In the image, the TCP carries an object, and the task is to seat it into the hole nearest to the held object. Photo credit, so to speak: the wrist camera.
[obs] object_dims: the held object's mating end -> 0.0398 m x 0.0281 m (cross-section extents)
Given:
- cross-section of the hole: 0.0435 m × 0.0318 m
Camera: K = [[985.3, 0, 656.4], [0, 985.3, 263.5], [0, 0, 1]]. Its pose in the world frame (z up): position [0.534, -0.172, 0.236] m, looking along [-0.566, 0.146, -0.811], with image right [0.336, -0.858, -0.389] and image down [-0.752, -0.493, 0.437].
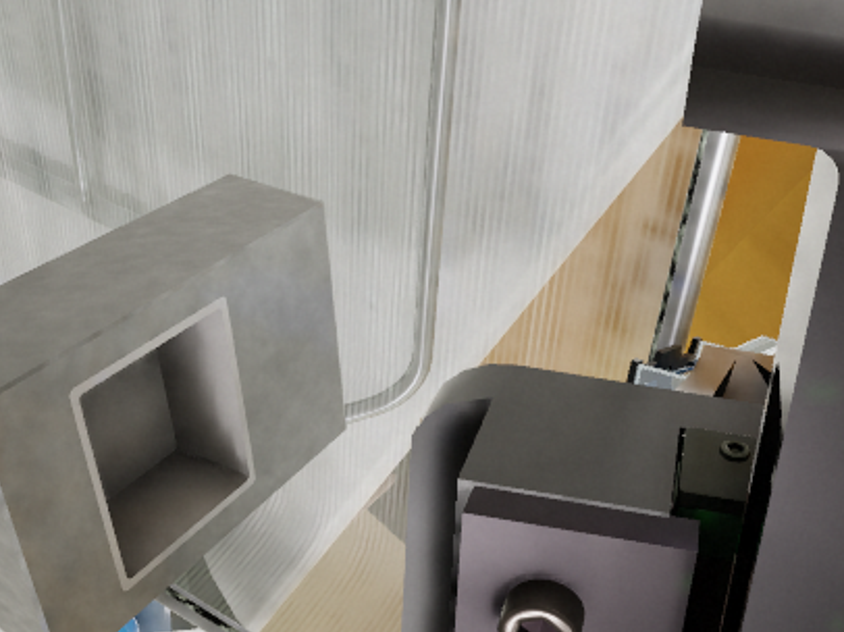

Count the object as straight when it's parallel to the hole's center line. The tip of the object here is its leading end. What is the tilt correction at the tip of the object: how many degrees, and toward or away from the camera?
4° toward the camera
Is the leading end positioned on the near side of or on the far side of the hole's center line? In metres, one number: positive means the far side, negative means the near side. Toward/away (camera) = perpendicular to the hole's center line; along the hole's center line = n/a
+0.0024
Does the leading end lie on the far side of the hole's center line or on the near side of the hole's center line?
far side
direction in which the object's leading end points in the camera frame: [-0.89, -0.28, 0.37]
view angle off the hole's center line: 51°
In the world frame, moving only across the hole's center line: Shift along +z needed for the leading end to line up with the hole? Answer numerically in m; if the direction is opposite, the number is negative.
+0.0236
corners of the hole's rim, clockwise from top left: (77, 396), (221, 306), (250, 478), (127, 581)
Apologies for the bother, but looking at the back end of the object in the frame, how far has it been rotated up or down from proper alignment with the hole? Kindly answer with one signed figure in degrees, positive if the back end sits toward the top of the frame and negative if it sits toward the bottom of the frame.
-3°
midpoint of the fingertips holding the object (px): (733, 452)
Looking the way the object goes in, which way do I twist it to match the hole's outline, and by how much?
Counterclockwise, 21°
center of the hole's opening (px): (175, 442)
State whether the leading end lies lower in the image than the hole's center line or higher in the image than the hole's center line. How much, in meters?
0.0302 m higher
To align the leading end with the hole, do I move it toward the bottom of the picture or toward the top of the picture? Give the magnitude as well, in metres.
0.0302 m down
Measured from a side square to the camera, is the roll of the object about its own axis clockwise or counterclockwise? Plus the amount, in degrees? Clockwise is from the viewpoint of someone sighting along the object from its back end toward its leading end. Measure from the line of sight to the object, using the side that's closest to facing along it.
21° counterclockwise
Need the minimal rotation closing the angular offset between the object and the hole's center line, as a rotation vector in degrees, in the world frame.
[4, 1, -1]
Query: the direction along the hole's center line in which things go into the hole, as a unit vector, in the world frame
[-0.29, 0.96, 0.00]
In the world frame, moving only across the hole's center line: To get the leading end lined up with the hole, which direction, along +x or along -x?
-x
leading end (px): (645, 433)
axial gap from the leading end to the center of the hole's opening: 0.0857 m
